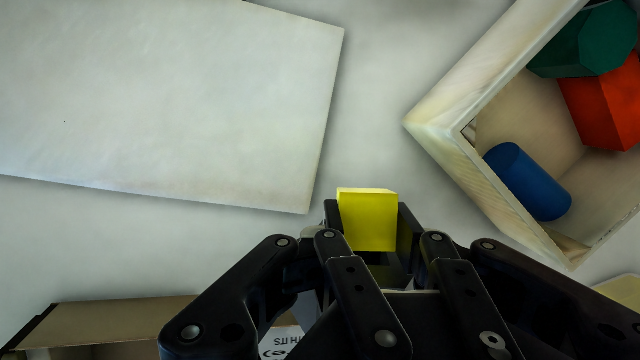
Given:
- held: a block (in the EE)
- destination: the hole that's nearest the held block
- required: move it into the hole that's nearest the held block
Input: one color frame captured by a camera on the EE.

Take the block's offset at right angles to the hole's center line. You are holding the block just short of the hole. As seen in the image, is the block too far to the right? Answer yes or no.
Yes
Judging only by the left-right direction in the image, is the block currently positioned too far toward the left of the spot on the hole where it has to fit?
No
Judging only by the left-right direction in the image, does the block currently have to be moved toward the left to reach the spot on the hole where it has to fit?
Yes
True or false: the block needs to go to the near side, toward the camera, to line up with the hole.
False
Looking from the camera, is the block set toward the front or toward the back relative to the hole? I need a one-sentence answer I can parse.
It is set toward the front.
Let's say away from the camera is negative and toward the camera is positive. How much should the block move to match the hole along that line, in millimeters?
-6.1 mm
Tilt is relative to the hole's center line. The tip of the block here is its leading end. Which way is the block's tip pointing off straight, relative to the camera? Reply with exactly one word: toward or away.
toward
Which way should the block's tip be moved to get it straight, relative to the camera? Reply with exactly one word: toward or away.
away
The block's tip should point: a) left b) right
a
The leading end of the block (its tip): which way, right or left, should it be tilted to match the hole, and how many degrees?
Left, 3°
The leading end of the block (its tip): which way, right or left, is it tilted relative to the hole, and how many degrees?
Right, 3°
